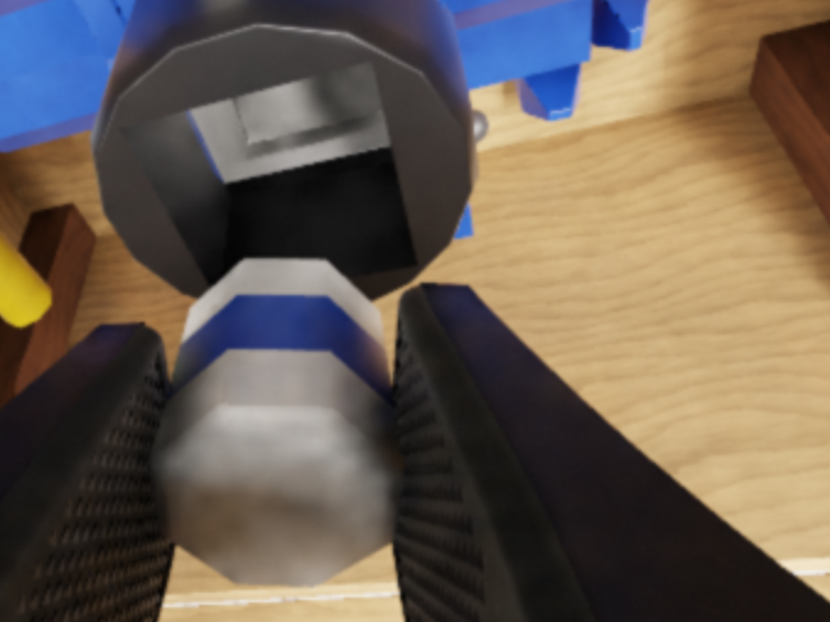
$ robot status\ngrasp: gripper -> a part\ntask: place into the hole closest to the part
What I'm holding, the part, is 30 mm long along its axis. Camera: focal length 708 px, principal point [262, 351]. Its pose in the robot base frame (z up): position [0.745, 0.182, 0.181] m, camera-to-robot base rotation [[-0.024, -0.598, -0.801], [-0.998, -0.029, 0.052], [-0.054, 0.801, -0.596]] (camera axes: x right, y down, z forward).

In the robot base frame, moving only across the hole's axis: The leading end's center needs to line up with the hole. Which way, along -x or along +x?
+x
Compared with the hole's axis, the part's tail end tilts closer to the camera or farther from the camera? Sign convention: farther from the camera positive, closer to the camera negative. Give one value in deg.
-19
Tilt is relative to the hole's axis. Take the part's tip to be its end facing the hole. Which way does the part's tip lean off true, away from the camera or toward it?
Away
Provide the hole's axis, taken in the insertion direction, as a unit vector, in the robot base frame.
[0.00, 0.00, -1.00]
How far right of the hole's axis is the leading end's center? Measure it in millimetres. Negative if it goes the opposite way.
1.2
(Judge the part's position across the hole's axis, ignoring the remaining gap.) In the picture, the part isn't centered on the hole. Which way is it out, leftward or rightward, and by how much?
Rightward, 1.2 mm
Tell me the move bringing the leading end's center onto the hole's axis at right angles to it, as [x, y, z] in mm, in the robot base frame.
[10.4, 0.9, 0.0]
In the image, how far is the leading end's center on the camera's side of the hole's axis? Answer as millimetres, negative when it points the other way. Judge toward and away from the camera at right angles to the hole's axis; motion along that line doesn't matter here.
-10.3
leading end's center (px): [284, 333]
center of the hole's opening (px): [281, 203]
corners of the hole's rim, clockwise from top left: [117, 128], [372, 59], [418, 266], [217, 302]
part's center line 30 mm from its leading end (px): [274, 519]
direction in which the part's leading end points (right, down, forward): [0.06, -0.56, 0.83]
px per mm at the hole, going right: 8.3
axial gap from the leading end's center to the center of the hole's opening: 11.6 mm
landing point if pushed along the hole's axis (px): [287, 263]
